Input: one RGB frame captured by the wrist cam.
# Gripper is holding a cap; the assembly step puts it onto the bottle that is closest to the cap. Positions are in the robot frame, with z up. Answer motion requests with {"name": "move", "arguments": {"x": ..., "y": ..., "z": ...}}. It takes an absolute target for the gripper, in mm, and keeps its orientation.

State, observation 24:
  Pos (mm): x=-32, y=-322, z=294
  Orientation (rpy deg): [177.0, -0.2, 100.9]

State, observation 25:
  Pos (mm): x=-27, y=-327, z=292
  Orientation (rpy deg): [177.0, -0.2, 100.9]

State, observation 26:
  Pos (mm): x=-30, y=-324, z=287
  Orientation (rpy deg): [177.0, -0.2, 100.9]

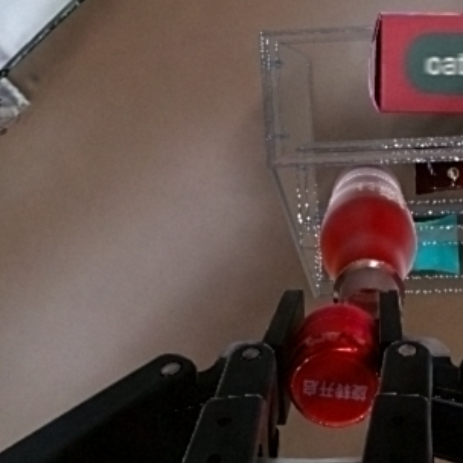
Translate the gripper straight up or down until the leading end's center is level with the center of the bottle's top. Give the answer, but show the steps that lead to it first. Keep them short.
Now at x=-30, y=-324, z=287
Move by x=0, y=0, z=-15
x: -30 + 0 = -30
y: -324 + 0 = -324
z: 287 - 15 = 272
So: {"name": "move", "arguments": {"x": -30, "y": -324, "z": 272}}
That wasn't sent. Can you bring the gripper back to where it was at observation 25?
{"name": "move", "arguments": {"x": -27, "y": -327, "z": 292}}
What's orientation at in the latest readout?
[177.0, -0.2, 100.9]
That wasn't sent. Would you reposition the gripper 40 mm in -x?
{"name": "move", "arguments": {"x": -70, "y": -324, "z": 287}}
